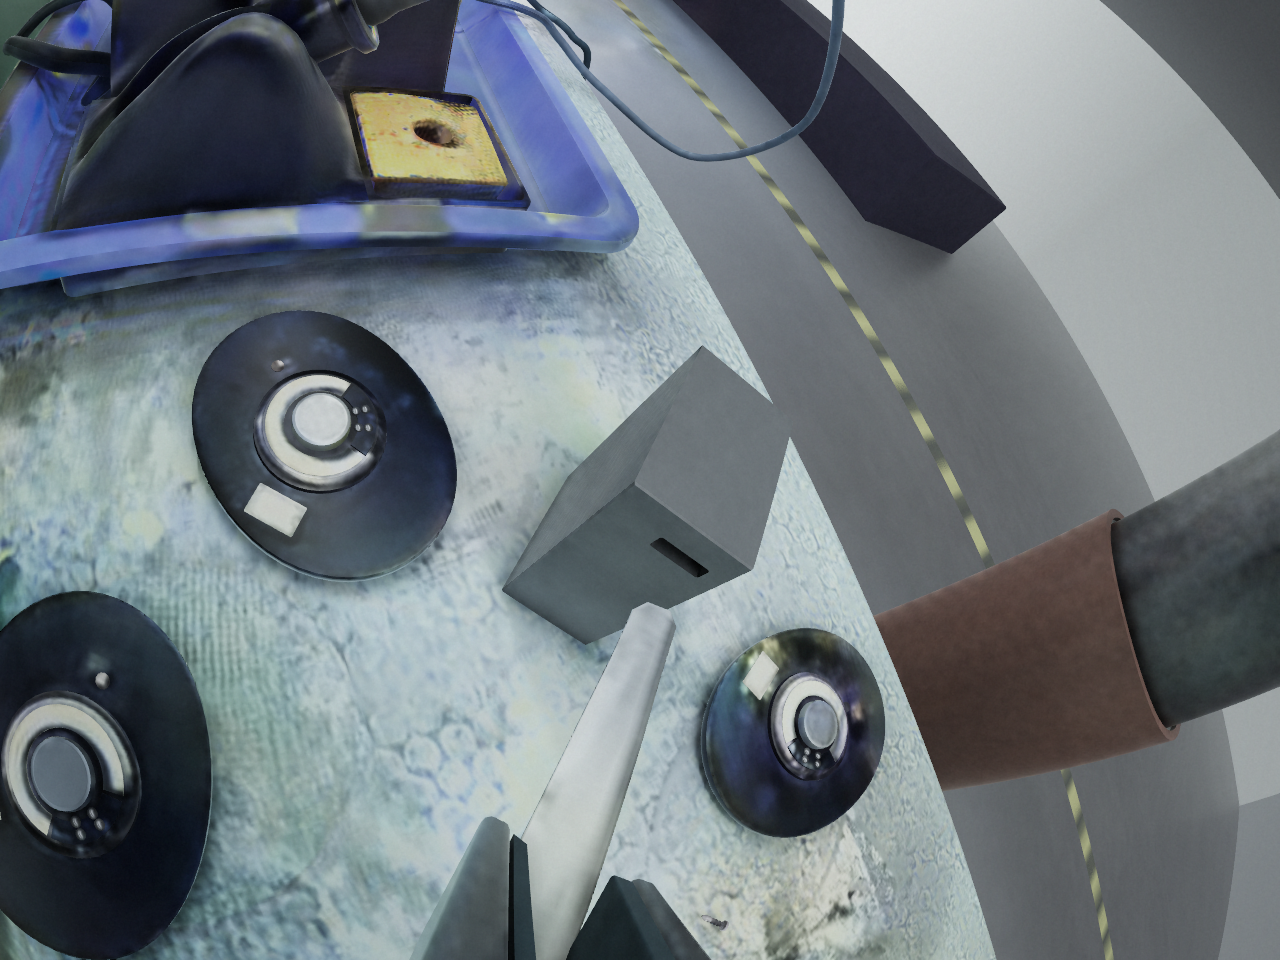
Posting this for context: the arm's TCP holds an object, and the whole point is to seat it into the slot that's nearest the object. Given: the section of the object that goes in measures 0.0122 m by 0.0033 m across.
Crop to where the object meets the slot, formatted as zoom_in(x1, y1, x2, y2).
zoom_in(440, 440, 810, 810)
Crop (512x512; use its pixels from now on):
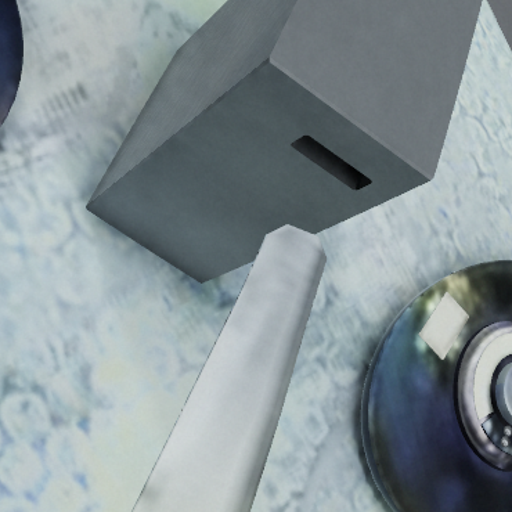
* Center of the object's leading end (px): (300, 234)
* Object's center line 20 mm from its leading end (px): (259, 342)
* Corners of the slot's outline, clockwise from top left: (289, 144), (306, 133), (373, 181), (355, 191)
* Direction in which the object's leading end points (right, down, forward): [0.29, -0.57, 0.77]
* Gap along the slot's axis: 14.9 mm
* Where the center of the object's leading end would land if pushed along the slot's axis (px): (331, 157)
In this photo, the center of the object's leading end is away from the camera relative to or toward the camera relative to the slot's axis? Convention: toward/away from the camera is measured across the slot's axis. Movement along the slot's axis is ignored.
Toward
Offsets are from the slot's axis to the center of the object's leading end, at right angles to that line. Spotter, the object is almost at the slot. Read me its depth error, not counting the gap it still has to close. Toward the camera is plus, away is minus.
+1.6 mm
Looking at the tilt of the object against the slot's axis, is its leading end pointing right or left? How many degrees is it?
1° left
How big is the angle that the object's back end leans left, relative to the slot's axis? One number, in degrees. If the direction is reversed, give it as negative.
-1
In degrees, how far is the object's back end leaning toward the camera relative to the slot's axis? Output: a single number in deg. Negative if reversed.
12
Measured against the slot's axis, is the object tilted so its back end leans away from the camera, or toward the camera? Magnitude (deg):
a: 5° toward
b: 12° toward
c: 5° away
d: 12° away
b
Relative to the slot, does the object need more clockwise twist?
Yes.
